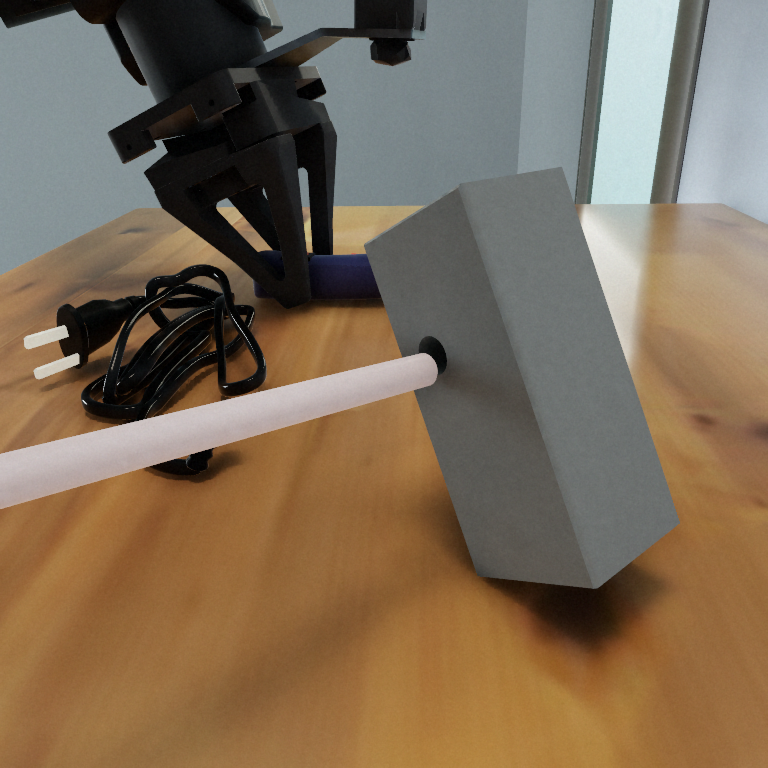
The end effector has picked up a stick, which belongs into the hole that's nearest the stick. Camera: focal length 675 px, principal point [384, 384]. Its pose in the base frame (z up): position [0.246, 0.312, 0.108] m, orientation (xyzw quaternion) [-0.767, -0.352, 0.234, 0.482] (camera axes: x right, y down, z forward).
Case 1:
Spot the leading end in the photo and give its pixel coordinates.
[426, 369]
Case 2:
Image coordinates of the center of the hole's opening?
[432, 355]
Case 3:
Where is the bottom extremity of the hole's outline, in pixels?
[439, 375]
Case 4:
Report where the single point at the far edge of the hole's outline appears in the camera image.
[420, 360]
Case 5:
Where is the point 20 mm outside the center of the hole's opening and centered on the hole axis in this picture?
[360, 382]
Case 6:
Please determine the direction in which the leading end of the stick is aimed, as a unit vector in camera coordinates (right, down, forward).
[0.73, -0.19, 0.66]
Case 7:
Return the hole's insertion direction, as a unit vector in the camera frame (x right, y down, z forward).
[0.77, -0.29, 0.58]
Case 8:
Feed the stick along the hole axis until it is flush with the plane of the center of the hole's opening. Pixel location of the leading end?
[434, 366]
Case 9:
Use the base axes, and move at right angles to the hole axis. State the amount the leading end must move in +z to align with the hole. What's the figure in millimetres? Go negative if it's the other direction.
2.2
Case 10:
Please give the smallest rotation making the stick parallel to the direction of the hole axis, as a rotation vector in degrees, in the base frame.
[7, 0, -3]
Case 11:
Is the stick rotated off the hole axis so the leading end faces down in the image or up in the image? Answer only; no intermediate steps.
down
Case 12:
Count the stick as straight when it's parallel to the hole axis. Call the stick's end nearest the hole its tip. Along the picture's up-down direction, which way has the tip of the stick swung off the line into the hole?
Downward
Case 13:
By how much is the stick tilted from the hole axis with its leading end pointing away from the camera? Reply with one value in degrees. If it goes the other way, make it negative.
6
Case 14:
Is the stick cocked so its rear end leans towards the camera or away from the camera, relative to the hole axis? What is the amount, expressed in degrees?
towards, 6°
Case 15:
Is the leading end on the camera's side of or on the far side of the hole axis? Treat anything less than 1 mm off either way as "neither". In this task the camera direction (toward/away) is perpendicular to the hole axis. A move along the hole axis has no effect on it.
neither
